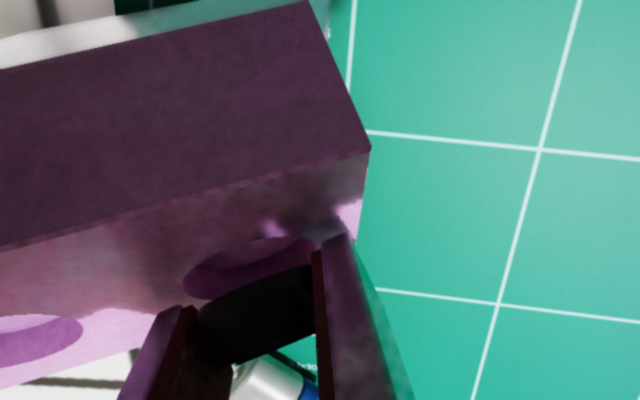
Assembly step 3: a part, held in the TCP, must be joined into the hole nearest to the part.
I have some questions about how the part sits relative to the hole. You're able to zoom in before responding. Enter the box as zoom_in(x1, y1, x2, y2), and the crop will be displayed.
zoom_in(100, 120, 380, 400)
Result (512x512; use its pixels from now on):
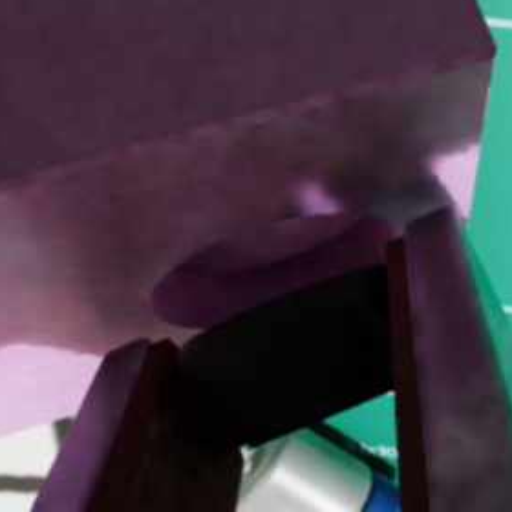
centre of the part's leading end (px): (289, 306)
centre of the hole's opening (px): (278, 275)
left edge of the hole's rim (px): (152, 312)
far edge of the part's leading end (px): (290, 318)
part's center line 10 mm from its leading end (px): (324, 400)
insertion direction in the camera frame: [-0.31, -0.85, 0.44]
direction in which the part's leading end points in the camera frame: [-0.37, -0.90, 0.21]
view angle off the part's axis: 84°
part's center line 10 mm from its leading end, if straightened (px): (316, 400)
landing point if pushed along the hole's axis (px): (280, 274)

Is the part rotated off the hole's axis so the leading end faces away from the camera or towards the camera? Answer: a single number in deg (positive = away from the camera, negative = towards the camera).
-13

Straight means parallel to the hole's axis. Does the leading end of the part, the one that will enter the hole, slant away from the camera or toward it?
toward

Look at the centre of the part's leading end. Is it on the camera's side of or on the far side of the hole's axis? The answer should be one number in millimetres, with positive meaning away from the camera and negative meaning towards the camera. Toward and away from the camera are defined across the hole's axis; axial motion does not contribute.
-0.2

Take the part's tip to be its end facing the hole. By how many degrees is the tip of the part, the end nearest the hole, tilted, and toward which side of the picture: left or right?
5° to the left

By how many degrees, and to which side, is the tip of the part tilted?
5° to the left
